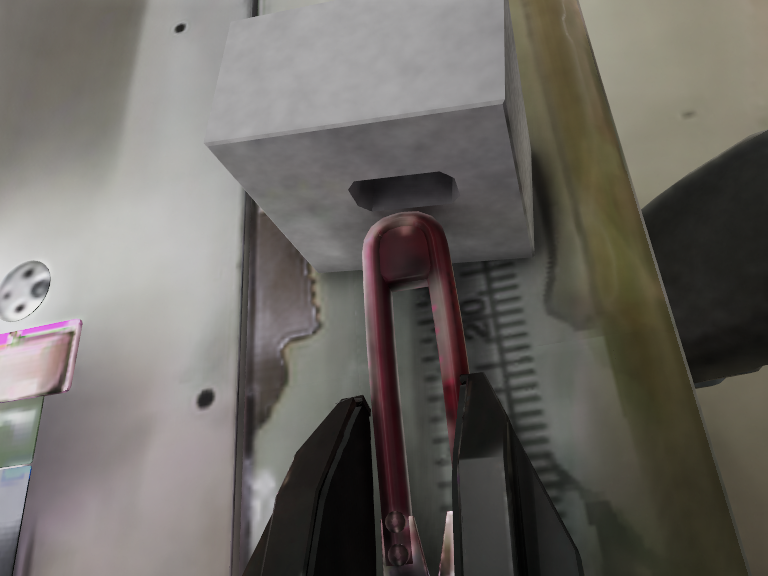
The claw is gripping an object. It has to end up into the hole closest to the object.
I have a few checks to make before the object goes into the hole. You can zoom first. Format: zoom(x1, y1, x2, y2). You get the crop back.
zoom(150, 116, 610, 576)
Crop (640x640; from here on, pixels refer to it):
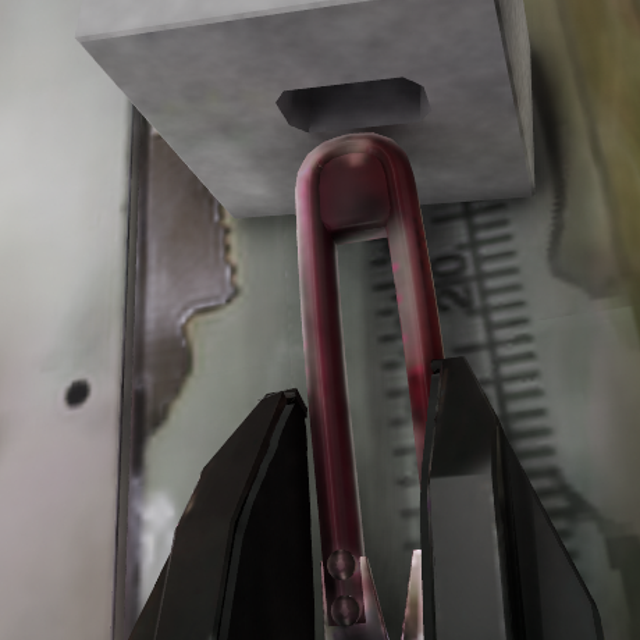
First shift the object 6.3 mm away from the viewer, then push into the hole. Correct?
Not yet. That move goes the wrong way. Swing the object's tail end 8.5° to the left and 3.3° toward the viewer, pivoting on its leading end. Twist it 5.3° anticlockwise, as seen from its tail end. Shift the object 6.3 mm toward the viewer. Then push it straight in.
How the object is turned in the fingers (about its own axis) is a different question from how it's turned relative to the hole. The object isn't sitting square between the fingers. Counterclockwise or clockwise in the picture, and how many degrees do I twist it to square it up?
Counterclockwise, 6.3°
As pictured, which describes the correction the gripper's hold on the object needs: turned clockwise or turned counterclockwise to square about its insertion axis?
It needs to be turned counterclockwise.
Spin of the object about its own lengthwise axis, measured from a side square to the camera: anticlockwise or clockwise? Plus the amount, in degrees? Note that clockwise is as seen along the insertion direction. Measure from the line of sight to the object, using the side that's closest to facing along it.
Anticlockwise, 7.3°
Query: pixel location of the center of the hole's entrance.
[353, 106]
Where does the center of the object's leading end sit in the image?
[351, 140]
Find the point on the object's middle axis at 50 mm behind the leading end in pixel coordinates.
[384, 457]
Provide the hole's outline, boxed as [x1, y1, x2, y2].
[275, 77, 431, 132]
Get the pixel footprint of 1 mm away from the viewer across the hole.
3.5
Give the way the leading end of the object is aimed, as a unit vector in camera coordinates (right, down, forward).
[-0.08, -0.93, 0.36]
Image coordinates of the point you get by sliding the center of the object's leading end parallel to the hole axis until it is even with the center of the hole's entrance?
[352, 128]
